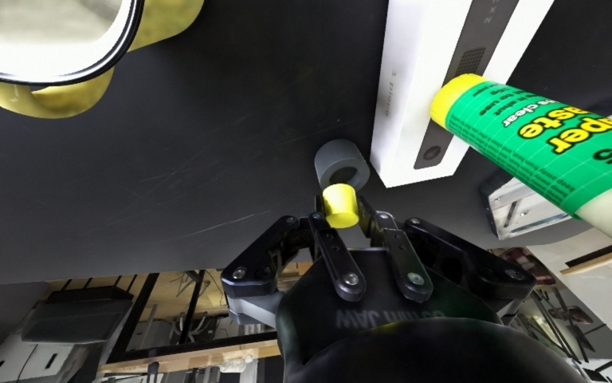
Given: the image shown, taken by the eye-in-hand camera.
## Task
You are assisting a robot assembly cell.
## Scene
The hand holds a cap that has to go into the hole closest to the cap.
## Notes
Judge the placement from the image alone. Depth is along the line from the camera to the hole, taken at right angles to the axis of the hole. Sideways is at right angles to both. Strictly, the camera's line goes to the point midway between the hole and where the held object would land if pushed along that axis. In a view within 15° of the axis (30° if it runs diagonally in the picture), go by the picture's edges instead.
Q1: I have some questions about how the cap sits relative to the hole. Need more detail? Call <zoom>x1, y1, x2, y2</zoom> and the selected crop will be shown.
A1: <zoom>290, 130, 390, 230</zoom>
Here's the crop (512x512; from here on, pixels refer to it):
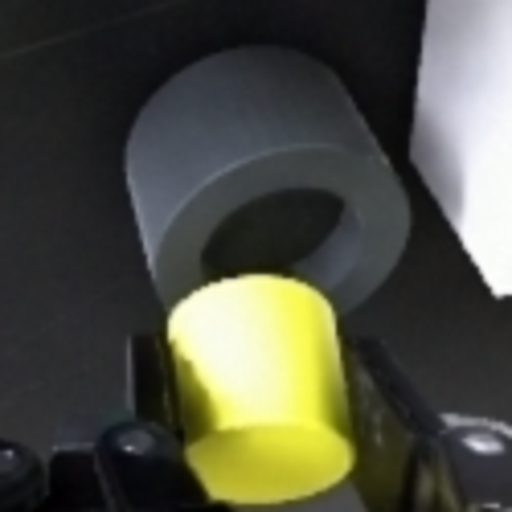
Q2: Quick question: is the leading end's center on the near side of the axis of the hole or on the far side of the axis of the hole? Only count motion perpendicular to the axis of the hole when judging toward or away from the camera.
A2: Far side
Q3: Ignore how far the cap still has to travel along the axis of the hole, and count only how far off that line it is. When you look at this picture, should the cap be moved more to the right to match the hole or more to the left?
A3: right
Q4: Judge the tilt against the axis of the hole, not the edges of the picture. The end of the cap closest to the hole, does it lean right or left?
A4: It leans right.
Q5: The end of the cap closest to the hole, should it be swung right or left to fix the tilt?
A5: It should be swung left.
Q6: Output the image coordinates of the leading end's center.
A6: (249, 326)
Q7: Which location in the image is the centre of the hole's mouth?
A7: (281, 254)
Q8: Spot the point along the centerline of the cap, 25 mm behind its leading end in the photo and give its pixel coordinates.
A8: (263, 445)
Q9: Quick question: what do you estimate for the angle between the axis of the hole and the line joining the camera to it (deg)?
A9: 46 degrees
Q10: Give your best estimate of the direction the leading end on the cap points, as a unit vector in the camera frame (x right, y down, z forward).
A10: [0.02, -0.80, 0.60]
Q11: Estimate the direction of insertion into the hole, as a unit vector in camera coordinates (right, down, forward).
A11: [-0.12, -0.71, 0.70]
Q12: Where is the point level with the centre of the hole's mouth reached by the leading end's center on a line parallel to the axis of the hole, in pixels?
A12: (236, 287)
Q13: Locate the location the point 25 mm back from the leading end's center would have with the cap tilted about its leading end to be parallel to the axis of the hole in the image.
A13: (286, 433)
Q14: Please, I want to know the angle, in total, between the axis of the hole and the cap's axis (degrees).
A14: 11 degrees
